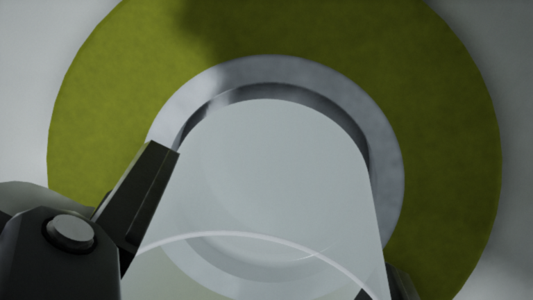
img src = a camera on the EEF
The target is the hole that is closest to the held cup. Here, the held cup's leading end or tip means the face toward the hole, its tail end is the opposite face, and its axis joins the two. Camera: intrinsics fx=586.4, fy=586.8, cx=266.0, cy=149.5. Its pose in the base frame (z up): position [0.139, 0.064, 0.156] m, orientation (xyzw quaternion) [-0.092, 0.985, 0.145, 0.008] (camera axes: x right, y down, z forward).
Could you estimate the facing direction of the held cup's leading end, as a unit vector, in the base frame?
[-0.02, -0.21, -0.98]
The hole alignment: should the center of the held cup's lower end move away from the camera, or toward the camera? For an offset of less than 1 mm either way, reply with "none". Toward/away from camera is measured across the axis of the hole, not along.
away
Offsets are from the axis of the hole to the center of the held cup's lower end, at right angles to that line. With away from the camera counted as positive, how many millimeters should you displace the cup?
2 mm
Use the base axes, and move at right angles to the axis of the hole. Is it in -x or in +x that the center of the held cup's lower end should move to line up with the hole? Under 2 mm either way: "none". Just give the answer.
none
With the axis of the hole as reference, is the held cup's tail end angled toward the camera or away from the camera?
away
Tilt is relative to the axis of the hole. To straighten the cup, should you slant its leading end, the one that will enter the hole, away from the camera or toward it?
away
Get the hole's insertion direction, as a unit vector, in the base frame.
[0.00, 0.00, -1.00]
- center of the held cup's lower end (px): [270, 187]
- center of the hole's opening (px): [270, 187]
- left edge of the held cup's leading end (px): [173, 174]
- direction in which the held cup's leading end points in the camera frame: [0.10, -0.47, 0.87]
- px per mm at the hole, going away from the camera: 4.1
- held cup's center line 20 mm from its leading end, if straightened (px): [266, 223]
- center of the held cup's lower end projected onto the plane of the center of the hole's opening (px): [271, 178]
